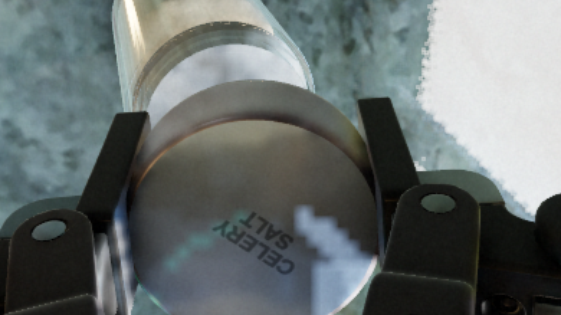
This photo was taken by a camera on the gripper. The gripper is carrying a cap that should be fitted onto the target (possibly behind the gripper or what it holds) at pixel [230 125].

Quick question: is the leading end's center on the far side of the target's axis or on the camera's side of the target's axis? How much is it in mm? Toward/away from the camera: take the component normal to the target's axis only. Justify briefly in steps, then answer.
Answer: Leading end at [253, 189], target at [230, 125]
Gap along the axis ≈ 24.7 mm
Pushed straight on, it lands at [229, 132]
Its miss has a component of 6.5 px away from the camera
Scale that way ≈ 4.09 px/mm
Offset = 6.5 / 4.09 = 1.6 mm
Answer: far side, 1.6 mm
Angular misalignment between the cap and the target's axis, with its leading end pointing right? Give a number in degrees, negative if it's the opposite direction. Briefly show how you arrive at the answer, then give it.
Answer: Leading end at [253, 189]
10 mm back along its center line: [252, 219]
If it were straight, that would be at [265, 218]
The difference has a component of 12.0 px left
At about 5.72 px/mm, that's 12.0 / 5.72 = 2.1 mm
Its rear end leans asin(2.1 / 10) = 12° that way, so its leading end points right
Answer: +12
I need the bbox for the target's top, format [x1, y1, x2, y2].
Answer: [136, 37, 318, 207]
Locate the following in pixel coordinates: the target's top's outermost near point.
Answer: [197, 45]
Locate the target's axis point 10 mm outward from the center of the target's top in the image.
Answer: [239, 146]
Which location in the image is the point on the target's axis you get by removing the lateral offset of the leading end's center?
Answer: [254, 181]
